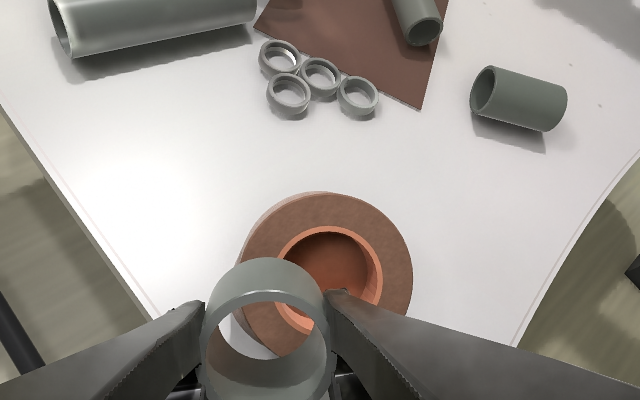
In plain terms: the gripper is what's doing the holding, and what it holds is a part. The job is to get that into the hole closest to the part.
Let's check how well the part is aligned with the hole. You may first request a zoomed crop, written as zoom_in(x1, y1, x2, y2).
zoom_in(100, 40, 460, 400)
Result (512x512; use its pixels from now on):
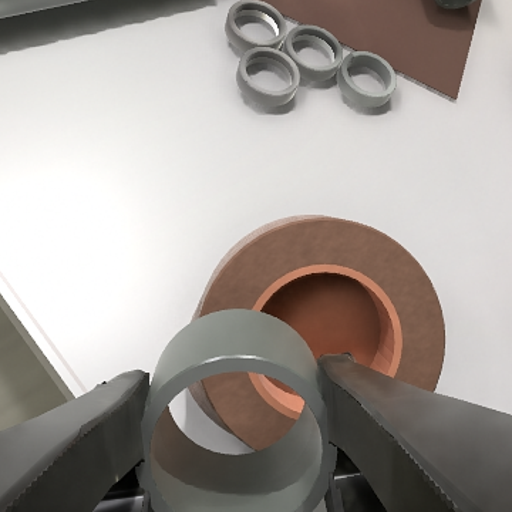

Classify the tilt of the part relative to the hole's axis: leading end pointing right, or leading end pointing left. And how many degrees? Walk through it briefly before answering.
Leading end at (237,388)
20 mm back along its center line: (237,447)
If it were straight, that would be at (241,430)
The difference has a component of 4.1 px left
At about 7.79 px/mm, that's 4.1 / 7.79 = 0.5 mm
Its rear end leans asin(0.5 / 20) = 1° that way, so its leading end points right
Final answer: 1° right

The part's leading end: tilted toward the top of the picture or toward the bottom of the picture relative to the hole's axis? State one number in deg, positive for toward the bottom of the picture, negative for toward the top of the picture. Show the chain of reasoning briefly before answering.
Leading end at (237,388)
20 mm back along its center line: (237,447)
If it were straight, that would be at (241,430)
The difference has a component of 17.7 px toward the bottom of the picture
At about 7.63 px/mm, that's 17.7 / 7.63 = 2.3 mm
Its rear end leans asin(2.3 / 20) = 7° that way, so its leading end points toward the top of the picture
Final answer: -7

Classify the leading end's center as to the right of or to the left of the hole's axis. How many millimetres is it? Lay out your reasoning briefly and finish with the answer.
Leading end at (237,388), hole at (323,344)
Gap along the axis ≈ 32.3 mm
Pushed straight in, it lands at (233,345)
Its miss has a component of 90.7 px left
Scale that way ≈ 4.94 px/mm
Offset = 90.7 / 4.94 = 18.4 mm
Final answer: 18.4 mm left

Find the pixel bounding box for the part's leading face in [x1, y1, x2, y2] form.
[152, 308, 319, 466]

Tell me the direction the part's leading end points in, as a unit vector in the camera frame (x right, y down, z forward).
[-0.10, -0.16, 0.98]

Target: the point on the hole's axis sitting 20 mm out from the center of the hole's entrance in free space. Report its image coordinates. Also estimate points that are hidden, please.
(340,367)

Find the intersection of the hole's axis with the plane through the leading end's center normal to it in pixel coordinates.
(352,386)
